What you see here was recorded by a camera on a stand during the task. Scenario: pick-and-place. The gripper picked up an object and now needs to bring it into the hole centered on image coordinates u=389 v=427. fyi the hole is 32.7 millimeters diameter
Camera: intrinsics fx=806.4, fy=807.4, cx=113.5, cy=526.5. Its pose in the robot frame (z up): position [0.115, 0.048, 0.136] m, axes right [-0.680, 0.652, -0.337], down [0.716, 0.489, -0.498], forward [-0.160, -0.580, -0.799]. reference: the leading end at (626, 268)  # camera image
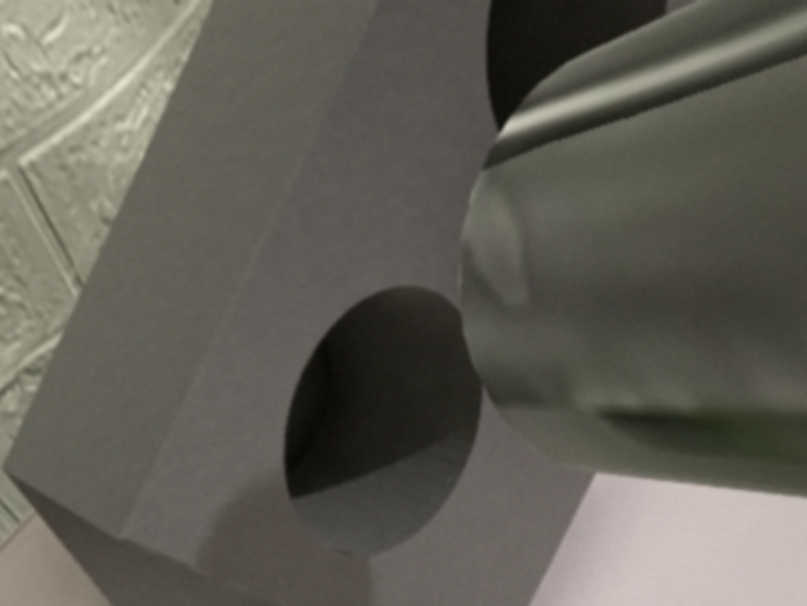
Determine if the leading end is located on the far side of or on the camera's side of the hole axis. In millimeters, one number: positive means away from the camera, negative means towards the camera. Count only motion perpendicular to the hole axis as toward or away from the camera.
-12.7
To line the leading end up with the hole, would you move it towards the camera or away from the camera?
Away
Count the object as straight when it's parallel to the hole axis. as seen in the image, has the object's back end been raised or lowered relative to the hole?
it's been raised.
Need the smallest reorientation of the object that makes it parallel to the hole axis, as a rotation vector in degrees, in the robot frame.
[-14, -1, 4]
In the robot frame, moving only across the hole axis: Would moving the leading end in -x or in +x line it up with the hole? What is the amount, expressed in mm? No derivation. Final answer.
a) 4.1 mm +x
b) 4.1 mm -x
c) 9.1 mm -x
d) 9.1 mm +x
a
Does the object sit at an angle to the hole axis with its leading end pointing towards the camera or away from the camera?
Away
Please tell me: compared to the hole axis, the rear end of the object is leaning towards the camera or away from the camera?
Towards
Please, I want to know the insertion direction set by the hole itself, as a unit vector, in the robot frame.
[-0.01, -0.93, -0.36]
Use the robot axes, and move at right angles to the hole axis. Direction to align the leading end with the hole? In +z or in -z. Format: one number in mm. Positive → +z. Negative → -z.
-19.6
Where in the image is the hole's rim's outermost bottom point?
(361, 556)
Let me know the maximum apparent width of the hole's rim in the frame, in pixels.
278 px
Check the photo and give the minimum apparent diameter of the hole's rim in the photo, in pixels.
186 px
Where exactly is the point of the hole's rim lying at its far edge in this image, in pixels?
(476, 433)
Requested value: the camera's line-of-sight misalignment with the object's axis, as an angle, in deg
48 degrees
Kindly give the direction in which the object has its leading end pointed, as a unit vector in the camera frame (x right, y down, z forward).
[-0.29, -0.17, 0.94]
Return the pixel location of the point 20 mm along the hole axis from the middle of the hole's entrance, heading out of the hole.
(542, 464)
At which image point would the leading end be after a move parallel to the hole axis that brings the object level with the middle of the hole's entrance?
(342, 262)
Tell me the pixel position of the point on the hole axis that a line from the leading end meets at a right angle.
(647, 489)
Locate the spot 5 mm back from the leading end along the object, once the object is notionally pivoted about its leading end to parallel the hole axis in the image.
(696, 270)
